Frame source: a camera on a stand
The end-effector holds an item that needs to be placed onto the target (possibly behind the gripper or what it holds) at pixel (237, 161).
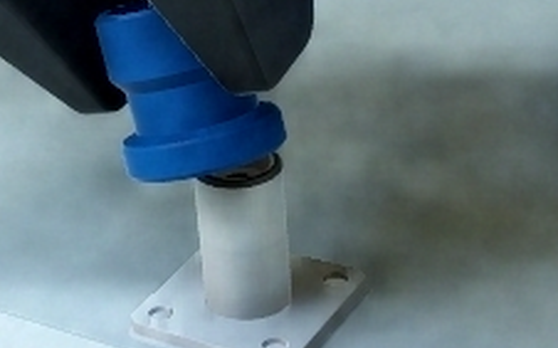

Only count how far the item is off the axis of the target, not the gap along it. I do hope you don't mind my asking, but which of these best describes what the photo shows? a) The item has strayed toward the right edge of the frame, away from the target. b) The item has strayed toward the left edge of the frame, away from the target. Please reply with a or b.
b
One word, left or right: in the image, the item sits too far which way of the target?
left
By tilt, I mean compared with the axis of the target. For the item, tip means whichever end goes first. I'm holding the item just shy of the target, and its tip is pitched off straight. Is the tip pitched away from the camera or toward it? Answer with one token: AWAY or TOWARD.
TOWARD
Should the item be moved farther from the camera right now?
Yes
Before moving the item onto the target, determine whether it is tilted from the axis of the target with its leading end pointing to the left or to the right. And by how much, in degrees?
right, 9°
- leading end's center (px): [207, 159]
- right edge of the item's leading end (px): [288, 140]
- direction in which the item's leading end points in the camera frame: [0.26, 0.96, 0.11]
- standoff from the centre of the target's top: 2.8 mm
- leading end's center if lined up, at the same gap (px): [234, 135]
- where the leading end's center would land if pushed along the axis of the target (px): [210, 185]
